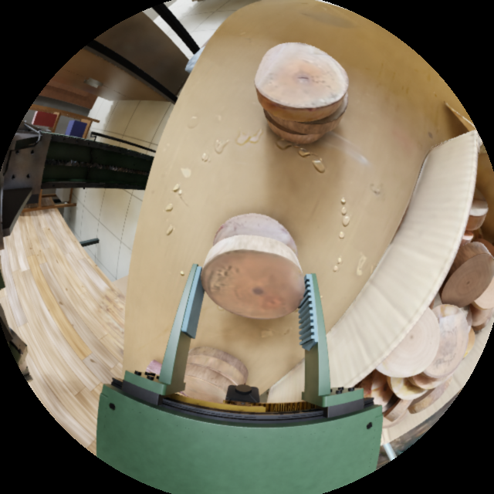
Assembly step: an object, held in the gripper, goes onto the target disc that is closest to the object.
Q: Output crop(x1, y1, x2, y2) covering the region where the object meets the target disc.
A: crop(190, 160, 400, 370)
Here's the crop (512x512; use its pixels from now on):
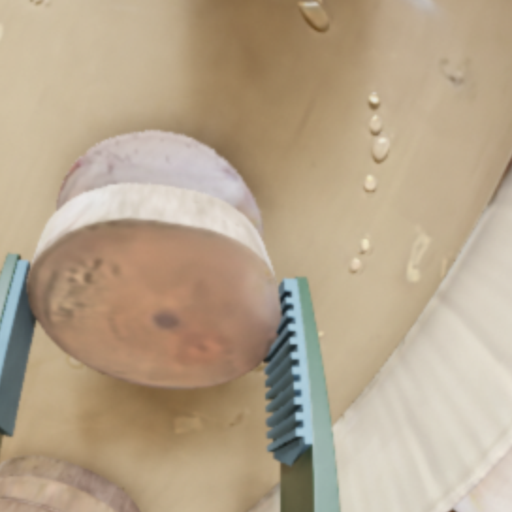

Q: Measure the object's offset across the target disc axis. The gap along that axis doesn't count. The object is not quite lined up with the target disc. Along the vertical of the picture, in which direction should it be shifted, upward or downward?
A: Upward

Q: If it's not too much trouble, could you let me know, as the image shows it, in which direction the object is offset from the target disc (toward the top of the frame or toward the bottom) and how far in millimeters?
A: Toward the bottom of the frame, 10.6 mm

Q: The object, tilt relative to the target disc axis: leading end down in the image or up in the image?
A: up

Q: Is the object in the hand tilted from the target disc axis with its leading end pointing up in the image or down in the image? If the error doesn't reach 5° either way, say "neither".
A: up

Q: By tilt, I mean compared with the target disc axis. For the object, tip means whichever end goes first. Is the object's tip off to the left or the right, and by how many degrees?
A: The left, 7.2°

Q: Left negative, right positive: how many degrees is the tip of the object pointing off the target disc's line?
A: -7.2°
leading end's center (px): [154, 279]
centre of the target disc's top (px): [154, 236]
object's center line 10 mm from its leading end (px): [152, 301]
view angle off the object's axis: 38.5°
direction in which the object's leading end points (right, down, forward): [0.09, -0.49, 0.87]
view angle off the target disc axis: 18.6°
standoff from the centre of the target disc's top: 1.18 cm
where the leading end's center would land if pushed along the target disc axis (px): [161, 267]
